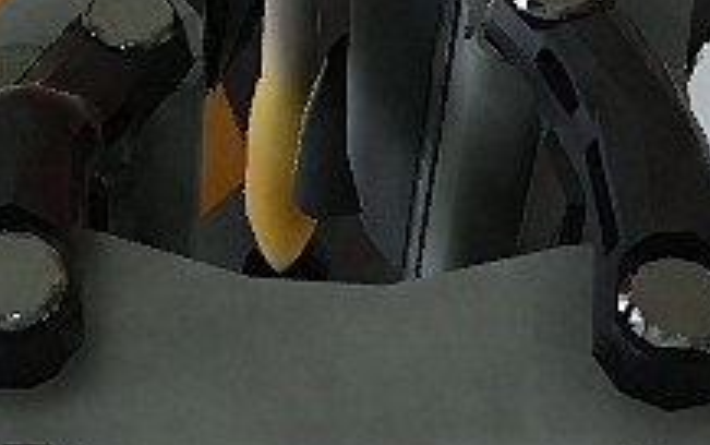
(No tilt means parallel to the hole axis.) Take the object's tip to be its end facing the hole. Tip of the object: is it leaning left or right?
Left.
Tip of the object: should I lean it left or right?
Right.
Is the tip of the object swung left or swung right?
It's swung left.
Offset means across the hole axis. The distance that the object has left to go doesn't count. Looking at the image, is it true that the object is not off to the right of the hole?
Yes
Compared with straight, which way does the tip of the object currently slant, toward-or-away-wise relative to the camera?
Toward the camera
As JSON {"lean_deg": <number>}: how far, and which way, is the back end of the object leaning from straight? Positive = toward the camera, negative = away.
{"lean_deg": -7}
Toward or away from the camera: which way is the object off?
Toward the camera
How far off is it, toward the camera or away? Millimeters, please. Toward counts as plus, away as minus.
+1.4 mm
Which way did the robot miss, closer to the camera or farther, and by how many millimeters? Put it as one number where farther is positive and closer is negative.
-1.4 mm
